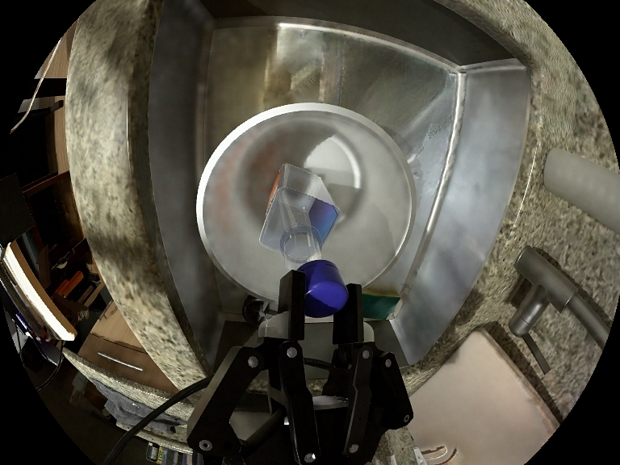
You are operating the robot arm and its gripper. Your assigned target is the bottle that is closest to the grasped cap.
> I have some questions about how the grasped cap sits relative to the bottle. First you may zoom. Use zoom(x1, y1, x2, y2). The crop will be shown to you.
zoom(240, 210, 360, 330)
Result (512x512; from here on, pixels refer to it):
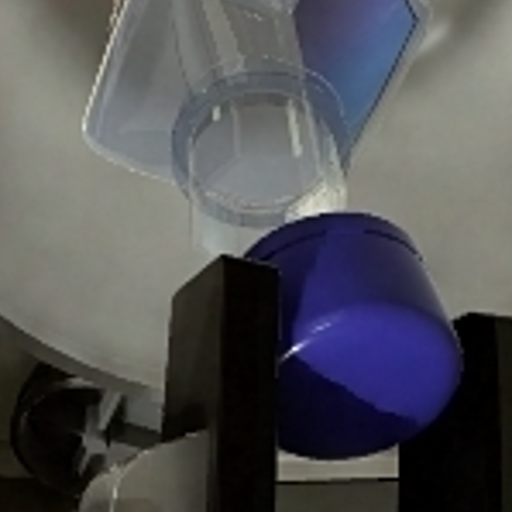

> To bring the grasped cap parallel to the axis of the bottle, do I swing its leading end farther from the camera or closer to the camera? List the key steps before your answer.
Leading end at (325,294)
20 mm back along its center line: (357,389)
If it were straight, that would be at (341,387)
The difference has a component of 4.9 px farther from the camera
At about 4.97 px/mm, that's 4.9 / 4.97 = 1.0 mm
Its rear end leans asin(1.0 / 20) = 3° that way, so its leading end points closer to the camera
=> Farther

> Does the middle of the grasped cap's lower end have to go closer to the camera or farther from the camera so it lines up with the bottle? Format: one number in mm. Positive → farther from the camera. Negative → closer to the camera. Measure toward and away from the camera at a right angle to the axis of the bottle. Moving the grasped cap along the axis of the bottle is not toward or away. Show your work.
Leading end at (325,294), bottle at (268,219)
Gap along the axis ≈ 11.2 mm
Pushed straight on, it lands at (317,250)
Its miss has a component of 36.9 px farther from the camera
Scale that way ≈ 5.0 px/mm
Offset = 36.9 / 5.0 = 7.4 mm
=> -7.4

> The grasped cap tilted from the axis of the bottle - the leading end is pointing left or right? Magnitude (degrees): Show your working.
Leading end at (325,294)
20 mm back along its center line: (357,389)
If it were straight, that would be at (341,387)
The difference has a component of 15.4 px right
At about 7.35 px/mm, that's 15.4 / 7.35 = 2.1 mm
Its rear end leans asin(2.1 / 20) = 6° that way, so its leading end points left
=> 6 degrees left
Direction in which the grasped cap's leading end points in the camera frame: [-0.20, -0.49, 0.85]
